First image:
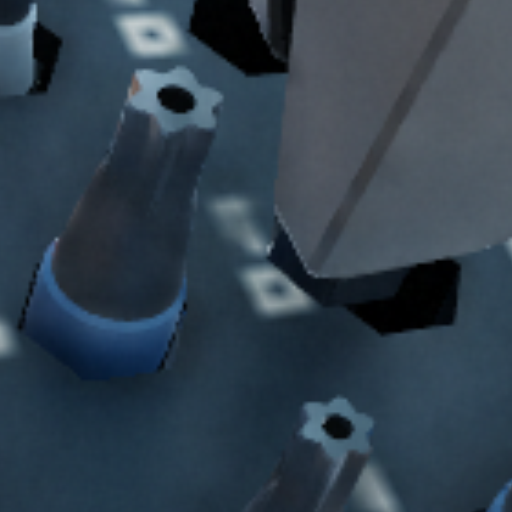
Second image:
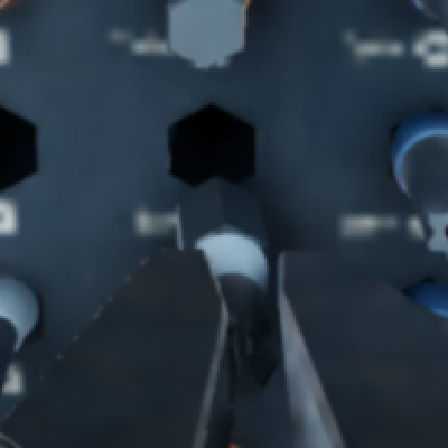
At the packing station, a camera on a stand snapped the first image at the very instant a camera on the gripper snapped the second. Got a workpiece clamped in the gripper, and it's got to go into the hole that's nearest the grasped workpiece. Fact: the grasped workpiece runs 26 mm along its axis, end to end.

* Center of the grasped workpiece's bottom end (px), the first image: [331, 255]
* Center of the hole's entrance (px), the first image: [391, 276]
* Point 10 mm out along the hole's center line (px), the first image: [453, 139]
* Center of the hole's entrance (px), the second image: [212, 150]
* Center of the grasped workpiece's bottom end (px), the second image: [216, 214]
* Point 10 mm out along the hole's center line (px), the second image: [208, 201]
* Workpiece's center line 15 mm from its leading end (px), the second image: [232, 306]
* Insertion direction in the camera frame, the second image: [0.06, -0.24, 0.97]
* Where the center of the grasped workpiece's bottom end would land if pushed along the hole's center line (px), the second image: [217, 200]
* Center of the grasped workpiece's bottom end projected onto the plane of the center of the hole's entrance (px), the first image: [315, 293]

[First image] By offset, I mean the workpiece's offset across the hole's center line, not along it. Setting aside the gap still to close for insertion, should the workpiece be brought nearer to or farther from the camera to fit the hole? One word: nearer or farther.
farther

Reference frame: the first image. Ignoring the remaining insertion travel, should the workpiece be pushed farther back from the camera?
Yes.

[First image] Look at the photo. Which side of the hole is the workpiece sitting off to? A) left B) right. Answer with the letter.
A
